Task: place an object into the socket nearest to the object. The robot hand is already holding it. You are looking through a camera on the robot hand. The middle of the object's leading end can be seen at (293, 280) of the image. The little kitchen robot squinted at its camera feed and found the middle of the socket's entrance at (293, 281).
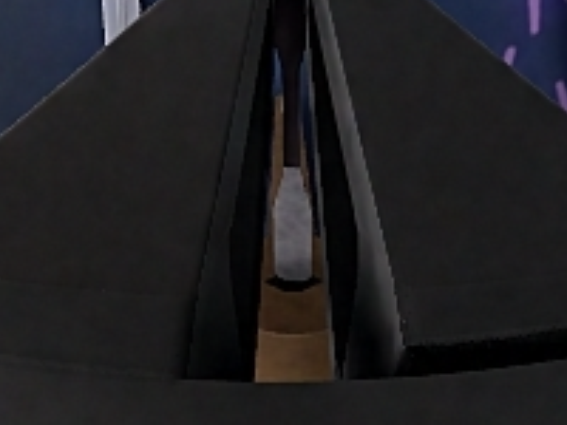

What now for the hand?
It's lined up and straight, so guide it straight in.

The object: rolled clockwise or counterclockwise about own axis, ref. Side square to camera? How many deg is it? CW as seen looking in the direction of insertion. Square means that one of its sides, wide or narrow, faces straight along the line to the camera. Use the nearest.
Unclear from this view: probably between 35.0 degrees clockwise and 7.0 degrees clockwise. A closer look or another angle would help.
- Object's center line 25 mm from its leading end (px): (292, 166)
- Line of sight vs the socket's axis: 46.7 degrees

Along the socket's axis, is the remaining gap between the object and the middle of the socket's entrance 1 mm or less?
Yes
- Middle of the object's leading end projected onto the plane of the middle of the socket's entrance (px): (293, 280)
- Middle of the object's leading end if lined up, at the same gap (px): (293, 280)
